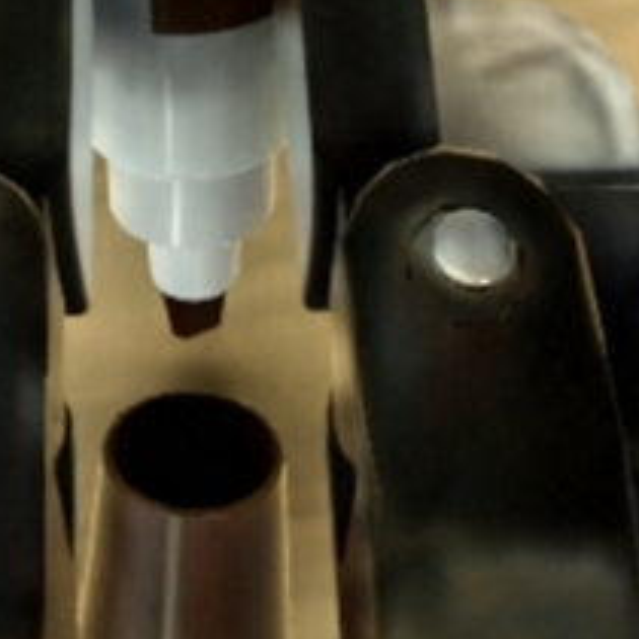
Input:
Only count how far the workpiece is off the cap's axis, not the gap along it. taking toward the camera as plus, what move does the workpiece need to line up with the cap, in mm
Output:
-4.1 mm
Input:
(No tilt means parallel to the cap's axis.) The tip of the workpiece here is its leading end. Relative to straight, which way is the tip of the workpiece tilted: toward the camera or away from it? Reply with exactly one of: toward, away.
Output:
away
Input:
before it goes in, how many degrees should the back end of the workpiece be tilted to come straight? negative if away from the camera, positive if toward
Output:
-2°
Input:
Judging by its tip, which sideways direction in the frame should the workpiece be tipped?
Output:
Left
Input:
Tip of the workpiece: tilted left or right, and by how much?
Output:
Right by 4°
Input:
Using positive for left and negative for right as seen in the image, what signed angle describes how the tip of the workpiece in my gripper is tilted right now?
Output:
-4°
